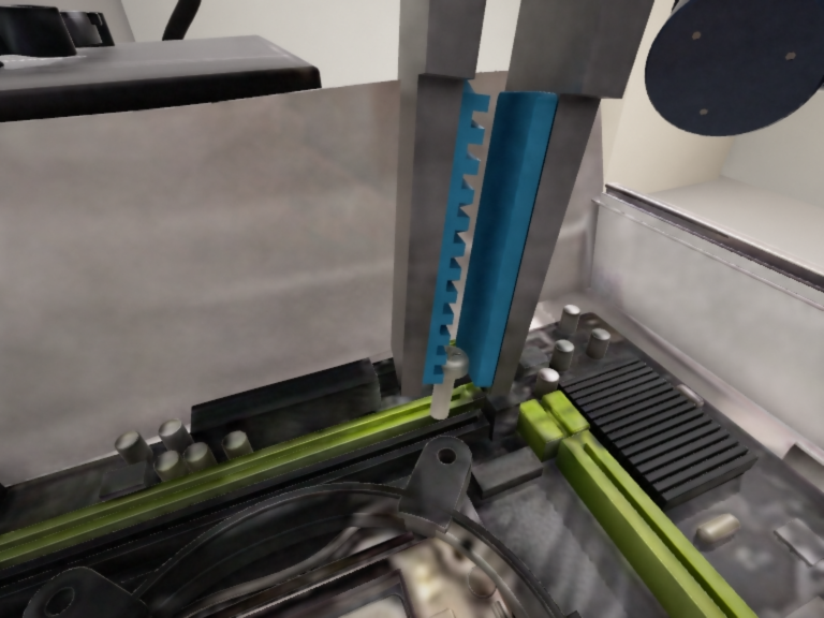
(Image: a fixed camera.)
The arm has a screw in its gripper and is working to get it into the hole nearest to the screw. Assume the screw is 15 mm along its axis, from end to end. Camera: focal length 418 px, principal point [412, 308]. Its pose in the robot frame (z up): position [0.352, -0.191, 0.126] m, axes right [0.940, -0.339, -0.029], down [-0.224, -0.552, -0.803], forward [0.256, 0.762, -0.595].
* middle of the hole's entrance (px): [446, 455]
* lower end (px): [438, 414]
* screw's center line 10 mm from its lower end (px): [445, 375]
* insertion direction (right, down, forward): [0.03, 0.80, 0.60]
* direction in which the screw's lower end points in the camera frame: [-0.11, 0.89, 0.45]
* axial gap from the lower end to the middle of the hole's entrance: 17 mm
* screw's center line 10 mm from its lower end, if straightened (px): [439, 381]
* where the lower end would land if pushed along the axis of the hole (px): [438, 462]
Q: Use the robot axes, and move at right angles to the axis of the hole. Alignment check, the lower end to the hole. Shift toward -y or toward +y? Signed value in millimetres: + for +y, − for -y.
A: 1
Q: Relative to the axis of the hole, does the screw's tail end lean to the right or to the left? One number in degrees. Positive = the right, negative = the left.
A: 7
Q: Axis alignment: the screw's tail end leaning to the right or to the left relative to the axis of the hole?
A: right
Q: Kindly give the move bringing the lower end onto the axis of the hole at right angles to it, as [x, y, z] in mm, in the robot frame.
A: [2.7, 0.9, 0.0]
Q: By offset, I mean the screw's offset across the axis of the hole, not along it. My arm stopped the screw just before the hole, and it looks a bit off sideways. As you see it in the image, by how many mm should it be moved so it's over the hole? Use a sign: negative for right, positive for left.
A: -2 mm
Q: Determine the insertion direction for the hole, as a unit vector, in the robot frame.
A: [0.00, 0.00, -1.00]
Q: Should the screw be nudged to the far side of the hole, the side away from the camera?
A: Yes
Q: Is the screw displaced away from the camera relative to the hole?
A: No
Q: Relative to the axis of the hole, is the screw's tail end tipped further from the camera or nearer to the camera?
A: further
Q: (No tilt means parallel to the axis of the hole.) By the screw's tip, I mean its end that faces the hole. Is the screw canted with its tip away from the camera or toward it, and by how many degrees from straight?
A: Tip toward the camera, 10°
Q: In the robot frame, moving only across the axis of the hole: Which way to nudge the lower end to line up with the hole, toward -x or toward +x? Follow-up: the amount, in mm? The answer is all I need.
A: 3 mm +x
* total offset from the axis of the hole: 3 mm
